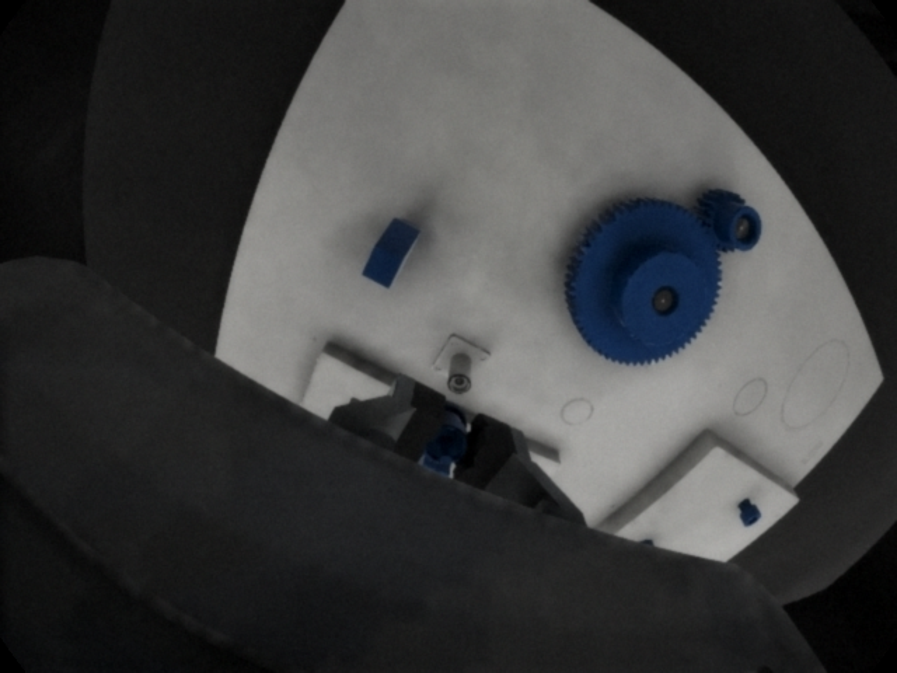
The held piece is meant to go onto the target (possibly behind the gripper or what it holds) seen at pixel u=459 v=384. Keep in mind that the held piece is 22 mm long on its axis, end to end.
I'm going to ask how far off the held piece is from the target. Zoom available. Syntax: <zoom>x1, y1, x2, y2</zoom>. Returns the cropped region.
<zoom>370, 360, 520, 510</zoom>
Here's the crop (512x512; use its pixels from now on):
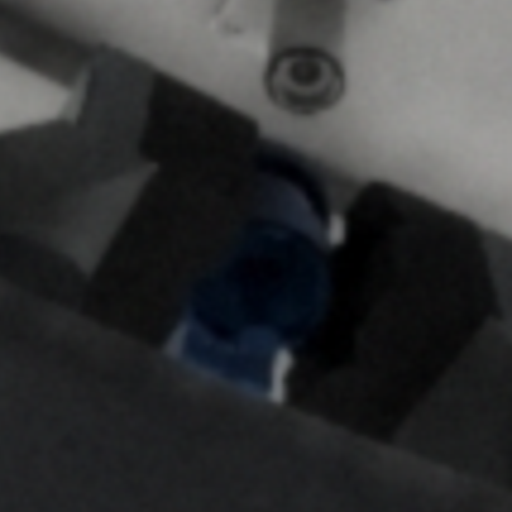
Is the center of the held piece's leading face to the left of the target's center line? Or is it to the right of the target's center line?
Left
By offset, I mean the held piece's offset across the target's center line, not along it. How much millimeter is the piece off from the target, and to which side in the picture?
4 mm to the left
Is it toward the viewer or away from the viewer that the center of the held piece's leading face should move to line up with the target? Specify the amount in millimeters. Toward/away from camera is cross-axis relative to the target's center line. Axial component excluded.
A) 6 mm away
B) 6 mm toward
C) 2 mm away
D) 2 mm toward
D
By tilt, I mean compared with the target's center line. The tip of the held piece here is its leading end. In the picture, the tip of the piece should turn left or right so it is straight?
right
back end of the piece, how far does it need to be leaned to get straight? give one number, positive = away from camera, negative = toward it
+12°
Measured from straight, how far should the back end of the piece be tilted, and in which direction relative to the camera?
12°, away from the camera
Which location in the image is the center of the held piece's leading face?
x=251, y=205
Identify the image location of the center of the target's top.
x=304, y=83
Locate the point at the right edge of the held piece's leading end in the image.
x=328, y=209
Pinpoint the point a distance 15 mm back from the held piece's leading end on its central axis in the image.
x=254, y=290
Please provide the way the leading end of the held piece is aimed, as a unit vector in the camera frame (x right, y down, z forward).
[-0.03, -0.27, 0.96]
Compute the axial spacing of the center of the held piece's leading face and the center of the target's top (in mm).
17
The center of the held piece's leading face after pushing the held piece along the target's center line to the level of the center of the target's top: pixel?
x=263, y=99
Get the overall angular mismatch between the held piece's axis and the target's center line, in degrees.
13
